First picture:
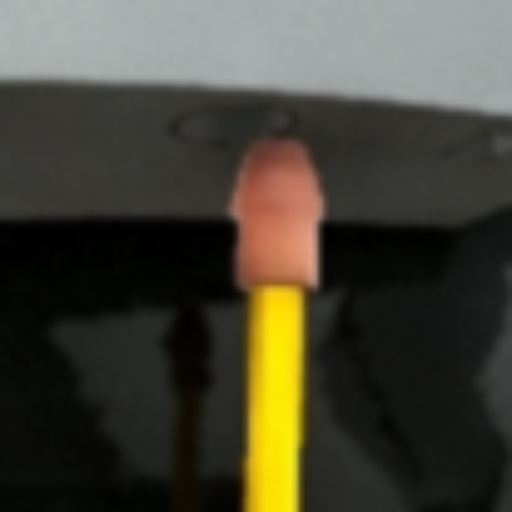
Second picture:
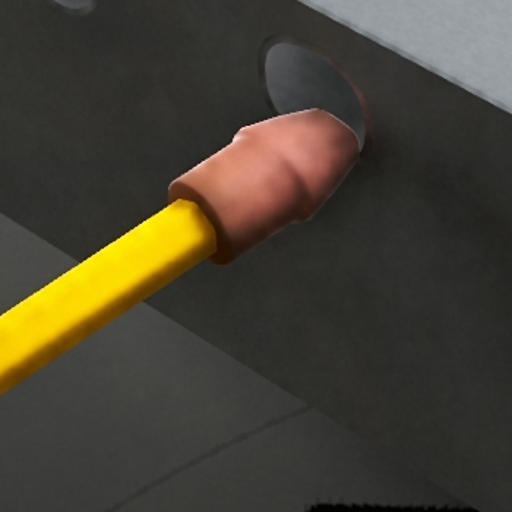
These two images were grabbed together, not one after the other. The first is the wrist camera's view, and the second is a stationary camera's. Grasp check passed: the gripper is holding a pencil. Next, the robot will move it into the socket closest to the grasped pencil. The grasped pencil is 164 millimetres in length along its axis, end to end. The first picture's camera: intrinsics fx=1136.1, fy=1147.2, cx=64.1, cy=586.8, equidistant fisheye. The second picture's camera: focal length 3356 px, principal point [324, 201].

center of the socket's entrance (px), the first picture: [233, 124]
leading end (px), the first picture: [277, 142]
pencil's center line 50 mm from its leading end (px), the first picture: [272, 477]
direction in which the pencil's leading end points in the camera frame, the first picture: [0.02, -0.99, -0.12]
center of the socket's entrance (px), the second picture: [314, 100]
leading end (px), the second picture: [340, 130]
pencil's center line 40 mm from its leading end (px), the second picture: [79, 303]
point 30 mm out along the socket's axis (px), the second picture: [134, 217]
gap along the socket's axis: 3 mm
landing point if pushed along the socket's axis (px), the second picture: [355, 121]
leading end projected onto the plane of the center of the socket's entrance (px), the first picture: [275, 126]

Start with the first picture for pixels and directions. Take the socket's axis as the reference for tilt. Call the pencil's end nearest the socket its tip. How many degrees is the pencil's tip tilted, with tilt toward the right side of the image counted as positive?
7°

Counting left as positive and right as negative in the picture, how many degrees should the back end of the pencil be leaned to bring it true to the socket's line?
-7°

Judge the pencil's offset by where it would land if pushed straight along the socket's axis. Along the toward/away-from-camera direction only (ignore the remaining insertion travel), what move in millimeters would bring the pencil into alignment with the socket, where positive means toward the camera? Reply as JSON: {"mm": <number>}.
{"mm": 3}

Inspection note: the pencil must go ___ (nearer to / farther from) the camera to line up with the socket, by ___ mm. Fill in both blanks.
Nearer to, 3 mm

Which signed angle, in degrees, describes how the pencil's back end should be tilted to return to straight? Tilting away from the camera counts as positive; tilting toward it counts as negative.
-3°

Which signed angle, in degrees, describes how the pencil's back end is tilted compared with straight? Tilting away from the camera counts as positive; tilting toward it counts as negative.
+3°

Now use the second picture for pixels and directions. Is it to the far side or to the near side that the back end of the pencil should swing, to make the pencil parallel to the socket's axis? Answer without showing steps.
near side

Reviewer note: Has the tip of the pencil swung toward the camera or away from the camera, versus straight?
The tip has swung 7° toward the camera.
